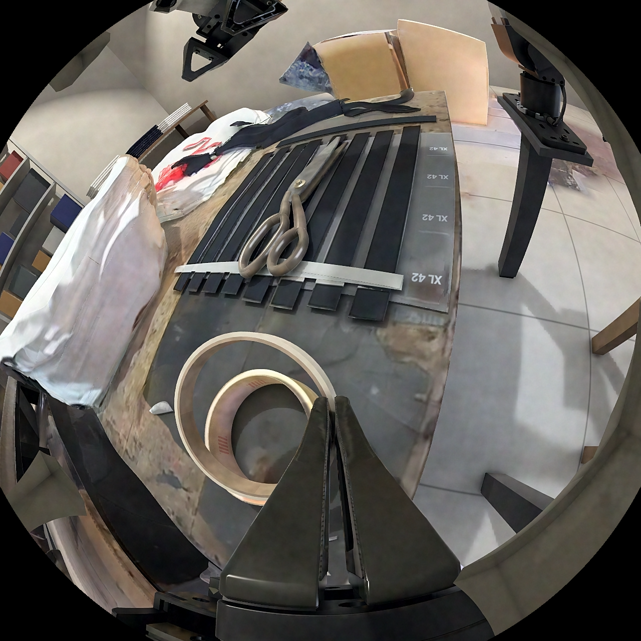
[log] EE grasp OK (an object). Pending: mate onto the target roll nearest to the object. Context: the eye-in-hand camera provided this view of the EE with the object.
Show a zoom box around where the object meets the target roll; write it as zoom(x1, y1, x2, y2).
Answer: zoom(110, 241, 510, 641)
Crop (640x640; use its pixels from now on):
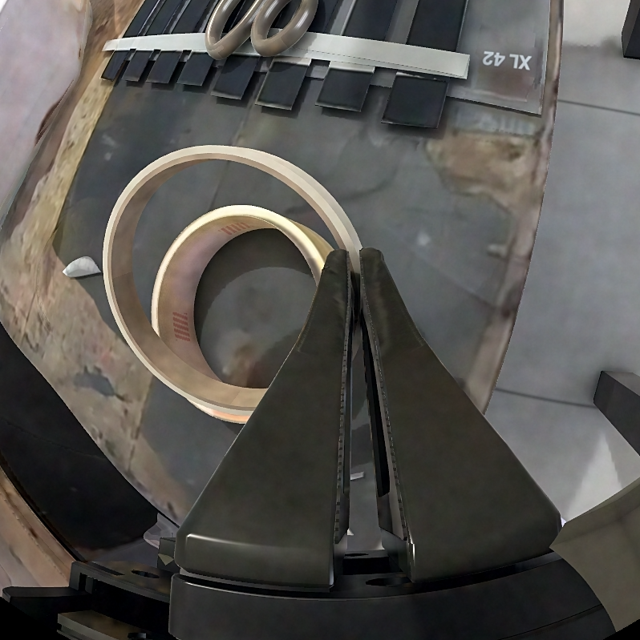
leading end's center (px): [231, 282]
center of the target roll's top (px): [226, 313]
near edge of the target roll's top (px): [334, 322]
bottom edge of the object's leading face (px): [244, 396]
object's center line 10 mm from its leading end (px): [218, 291]
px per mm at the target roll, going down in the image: 2.5
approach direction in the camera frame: [0.39, 0.41, 0.83]
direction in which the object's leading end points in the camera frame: [0.14, 0.08, 0.99]
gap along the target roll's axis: 2.53 cm
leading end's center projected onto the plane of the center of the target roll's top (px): [273, 288]
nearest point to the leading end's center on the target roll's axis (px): [182, 310]
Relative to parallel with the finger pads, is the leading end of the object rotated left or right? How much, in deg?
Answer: right, 7 degrees
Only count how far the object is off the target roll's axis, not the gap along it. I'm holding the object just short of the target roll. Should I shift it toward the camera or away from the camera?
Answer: I should shift it away from the camera.
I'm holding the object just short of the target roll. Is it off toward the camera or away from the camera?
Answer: It's off toward the camera.
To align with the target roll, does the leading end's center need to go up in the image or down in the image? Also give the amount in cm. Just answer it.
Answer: down, 1.14 cm
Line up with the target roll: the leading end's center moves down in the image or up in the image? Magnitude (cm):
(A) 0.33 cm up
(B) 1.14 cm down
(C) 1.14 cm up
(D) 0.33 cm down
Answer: B
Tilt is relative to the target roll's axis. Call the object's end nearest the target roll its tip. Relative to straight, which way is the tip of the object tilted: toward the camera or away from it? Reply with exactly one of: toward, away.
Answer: away
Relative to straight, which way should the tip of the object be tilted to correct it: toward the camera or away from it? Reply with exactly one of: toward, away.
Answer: toward
